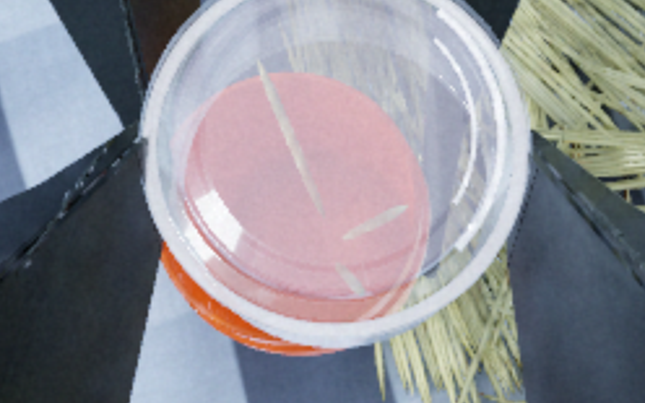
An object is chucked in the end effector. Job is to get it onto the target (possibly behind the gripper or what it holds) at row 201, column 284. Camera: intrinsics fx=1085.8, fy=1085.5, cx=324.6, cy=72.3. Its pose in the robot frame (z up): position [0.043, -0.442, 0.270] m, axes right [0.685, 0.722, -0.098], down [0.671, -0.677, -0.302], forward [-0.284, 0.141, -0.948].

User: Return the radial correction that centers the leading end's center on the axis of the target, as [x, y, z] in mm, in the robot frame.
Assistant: [-6.5, -6.8, 0.0]
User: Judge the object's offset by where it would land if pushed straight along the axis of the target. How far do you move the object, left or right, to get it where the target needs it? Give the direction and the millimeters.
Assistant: 9.4 mm left
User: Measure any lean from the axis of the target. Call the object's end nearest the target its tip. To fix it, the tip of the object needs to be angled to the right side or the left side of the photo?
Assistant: It needs to be angled to the right side.
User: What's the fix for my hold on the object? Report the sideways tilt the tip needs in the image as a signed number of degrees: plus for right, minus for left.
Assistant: 5°
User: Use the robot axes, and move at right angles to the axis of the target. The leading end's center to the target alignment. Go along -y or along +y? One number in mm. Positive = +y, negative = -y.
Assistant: -6.8
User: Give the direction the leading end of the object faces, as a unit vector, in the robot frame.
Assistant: [-0.06, -0.06, -1.00]
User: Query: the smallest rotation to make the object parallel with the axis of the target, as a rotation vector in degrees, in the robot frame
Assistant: [3, -3, 0]
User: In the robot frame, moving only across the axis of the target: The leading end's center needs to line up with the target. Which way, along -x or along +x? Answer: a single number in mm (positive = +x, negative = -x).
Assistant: -6.5
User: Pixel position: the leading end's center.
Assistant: x=335, y=184
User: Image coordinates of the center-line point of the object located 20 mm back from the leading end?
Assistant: x=334, y=154
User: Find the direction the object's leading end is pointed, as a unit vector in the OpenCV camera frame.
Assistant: [0.01, 0.30, 0.95]
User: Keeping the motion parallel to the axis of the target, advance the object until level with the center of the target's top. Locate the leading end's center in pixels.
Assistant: x=342, y=200
